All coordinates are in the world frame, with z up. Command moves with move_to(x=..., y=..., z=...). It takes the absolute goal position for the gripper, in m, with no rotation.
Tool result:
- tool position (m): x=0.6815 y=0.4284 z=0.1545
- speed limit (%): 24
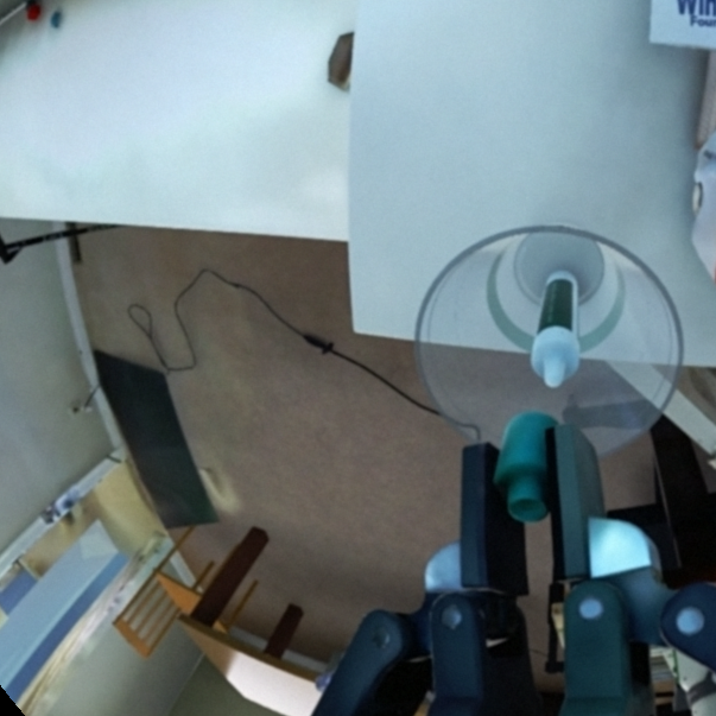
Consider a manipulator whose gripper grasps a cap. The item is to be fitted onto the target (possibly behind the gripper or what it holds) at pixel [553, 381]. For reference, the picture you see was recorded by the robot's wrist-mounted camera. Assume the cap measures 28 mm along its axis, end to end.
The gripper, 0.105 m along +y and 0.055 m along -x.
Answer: move_to(x=0.6265, y=0.5334, z=0.1545)
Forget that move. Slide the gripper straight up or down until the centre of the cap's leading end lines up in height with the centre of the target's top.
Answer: move_to(x=0.6815, y=0.4284, z=0.1213)
